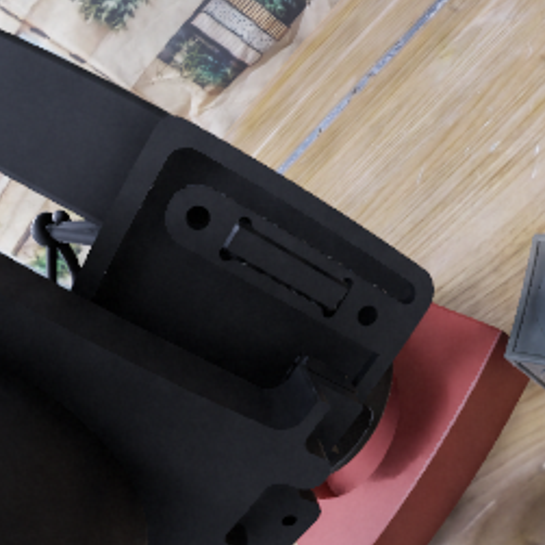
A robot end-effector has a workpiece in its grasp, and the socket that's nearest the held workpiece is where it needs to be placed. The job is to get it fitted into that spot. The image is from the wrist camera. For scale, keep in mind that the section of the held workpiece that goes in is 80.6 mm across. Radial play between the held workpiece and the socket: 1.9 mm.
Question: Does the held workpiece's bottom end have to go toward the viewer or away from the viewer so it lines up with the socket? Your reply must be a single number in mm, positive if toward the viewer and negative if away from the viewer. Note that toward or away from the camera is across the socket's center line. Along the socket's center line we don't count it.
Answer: -22.8
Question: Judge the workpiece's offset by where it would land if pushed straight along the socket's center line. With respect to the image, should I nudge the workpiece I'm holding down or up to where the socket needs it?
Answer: down
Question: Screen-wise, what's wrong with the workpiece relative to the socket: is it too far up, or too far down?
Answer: It's too far up on the screen.
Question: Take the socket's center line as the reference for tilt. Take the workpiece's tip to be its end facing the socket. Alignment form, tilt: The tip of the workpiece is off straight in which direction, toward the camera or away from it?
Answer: The tip is off straight by 6° toward the camera.
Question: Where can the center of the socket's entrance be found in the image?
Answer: [333, 418]
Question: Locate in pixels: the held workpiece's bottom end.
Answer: [329, 393]
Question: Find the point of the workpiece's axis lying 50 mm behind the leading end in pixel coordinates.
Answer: [234, 352]
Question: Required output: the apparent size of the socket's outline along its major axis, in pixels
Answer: 162 px
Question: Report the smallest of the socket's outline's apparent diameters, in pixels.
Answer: 111 px
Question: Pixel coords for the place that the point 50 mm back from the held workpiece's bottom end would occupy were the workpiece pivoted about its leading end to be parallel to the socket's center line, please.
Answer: [239, 356]
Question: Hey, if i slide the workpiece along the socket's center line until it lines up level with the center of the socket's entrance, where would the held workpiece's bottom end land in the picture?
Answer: [371, 410]
